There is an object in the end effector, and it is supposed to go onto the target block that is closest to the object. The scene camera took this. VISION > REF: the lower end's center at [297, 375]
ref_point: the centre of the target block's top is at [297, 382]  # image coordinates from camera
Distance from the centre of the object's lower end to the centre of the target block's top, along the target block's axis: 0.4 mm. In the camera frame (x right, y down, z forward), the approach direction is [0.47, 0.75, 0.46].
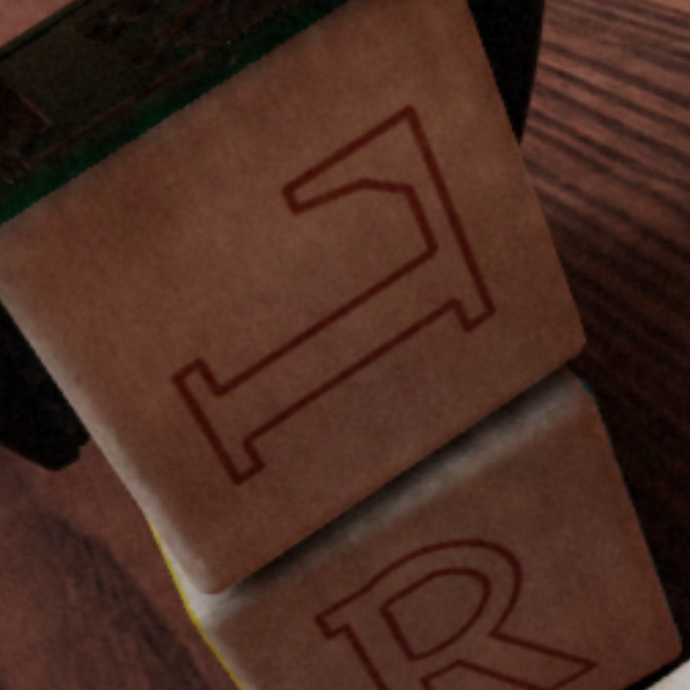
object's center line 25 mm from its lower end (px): [152, 100]
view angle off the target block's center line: 51°
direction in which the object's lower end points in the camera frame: [0.47, 0.77, 0.44]
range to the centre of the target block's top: 8.3 cm
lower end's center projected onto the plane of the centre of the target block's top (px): [299, 379]

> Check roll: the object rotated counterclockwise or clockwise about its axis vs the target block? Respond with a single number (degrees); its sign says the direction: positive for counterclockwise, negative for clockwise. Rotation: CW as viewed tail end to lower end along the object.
5

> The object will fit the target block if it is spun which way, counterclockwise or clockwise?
clockwise

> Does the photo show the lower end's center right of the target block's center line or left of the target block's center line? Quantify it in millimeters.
0 mm

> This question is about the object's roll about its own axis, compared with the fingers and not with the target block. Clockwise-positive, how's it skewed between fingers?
-7°

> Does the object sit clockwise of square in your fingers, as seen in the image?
No

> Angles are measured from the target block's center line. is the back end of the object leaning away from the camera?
yes

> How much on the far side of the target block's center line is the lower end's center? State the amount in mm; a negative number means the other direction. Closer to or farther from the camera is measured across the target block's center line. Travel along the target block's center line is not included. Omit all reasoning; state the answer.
0
